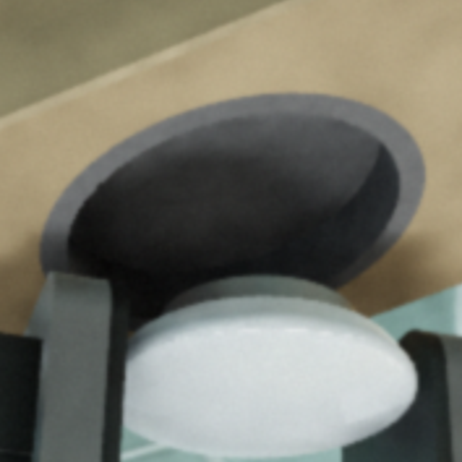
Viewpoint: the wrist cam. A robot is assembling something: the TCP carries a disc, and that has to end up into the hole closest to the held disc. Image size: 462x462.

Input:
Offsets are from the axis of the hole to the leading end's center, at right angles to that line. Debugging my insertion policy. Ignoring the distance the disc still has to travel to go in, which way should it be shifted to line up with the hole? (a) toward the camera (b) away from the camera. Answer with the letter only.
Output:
a

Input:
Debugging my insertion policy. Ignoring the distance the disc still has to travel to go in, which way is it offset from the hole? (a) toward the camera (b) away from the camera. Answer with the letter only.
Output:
b

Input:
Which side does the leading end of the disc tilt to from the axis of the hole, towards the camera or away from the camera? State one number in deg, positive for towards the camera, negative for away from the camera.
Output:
0

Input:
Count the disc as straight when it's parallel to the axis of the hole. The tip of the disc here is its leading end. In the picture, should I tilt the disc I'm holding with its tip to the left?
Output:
Yes

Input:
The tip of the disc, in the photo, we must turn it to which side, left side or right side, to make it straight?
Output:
left

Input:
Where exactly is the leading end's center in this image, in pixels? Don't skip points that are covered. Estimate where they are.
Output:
[258, 325]

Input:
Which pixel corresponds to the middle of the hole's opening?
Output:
[236, 228]

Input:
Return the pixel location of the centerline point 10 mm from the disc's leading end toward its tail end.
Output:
[260, 420]

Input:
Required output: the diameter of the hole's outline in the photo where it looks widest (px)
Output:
343

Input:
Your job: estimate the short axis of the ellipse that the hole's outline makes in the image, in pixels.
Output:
191

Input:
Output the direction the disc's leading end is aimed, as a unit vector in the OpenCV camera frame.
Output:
[-0.02, -0.91, 0.42]

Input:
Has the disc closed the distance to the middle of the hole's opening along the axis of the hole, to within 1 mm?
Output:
no

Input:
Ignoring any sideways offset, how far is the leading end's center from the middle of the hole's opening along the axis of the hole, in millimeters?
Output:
7.5 mm

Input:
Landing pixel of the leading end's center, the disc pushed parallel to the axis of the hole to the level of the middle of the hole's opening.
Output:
[239, 261]

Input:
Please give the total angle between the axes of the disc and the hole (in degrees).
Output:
13
